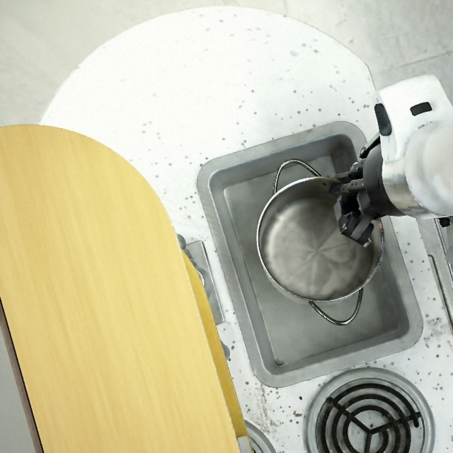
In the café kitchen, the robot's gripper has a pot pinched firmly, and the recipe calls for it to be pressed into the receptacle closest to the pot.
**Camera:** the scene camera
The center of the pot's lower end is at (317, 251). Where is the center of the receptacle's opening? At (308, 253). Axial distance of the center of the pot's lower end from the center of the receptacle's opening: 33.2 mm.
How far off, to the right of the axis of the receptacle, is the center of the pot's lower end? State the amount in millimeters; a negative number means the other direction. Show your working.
Leading end at (317, 251), receptacle at (308, 253)
Gap along the axis ≈ 33.2 mm
Pushed straight in, it lands at (317, 254)
Its miss has a component of 8.3 px right
Scale that way ≈ 0.95 px/mm
Offset = 8.3 / 0.95 = 8.7 mm
Answer: 8.7

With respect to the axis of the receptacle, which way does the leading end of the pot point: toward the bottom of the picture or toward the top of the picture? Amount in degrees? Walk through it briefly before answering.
Leading end at (317, 251)
50 mm back along its center line: (319, 241)
If it were straight, that would be at (316, 247)
The difference has a component of 6.0 px toward the top of the picture
At about 0.99 px/mm, that's 6.0 / 0.99 = 6.1 mm
Its rear end leans asin(6.1 / 50) = 7° that way, so its leading end points toward the bottom of the picture
Answer: 7° down

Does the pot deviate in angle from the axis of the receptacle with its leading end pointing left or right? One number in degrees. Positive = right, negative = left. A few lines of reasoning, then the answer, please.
Leading end at (317, 251)
50 mm back along its center line: (319, 241)
If it were straight, that would be at (316, 247)
The difference has a component of 2.8 px right
At about 0.99 px/mm, that's 2.8 / 0.99 = 2.8 mm
Its rear end leans asin(2.8 / 50) = 3° that way, so its leading end points left
Answer: -3

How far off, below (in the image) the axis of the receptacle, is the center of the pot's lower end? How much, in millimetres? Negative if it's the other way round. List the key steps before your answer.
Leading end at (317, 251), receptacle at (308, 253)
Gap along the axis ≈ 33.2 mm
Pushed straight in, it lands at (317, 254)
Its miss has a component of 1.3 px toward the bottom of the picture
Scale that way ≈ 0.94 px/mm
Offset = 1.3 / 0.94 = 1.4 mm
Answer: 1.4
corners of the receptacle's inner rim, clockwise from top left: (205, 174), (348, 129), (413, 333), (268, 377)
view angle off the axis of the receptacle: 5°
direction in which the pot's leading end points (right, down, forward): [0.00, 0.22, 0.97]
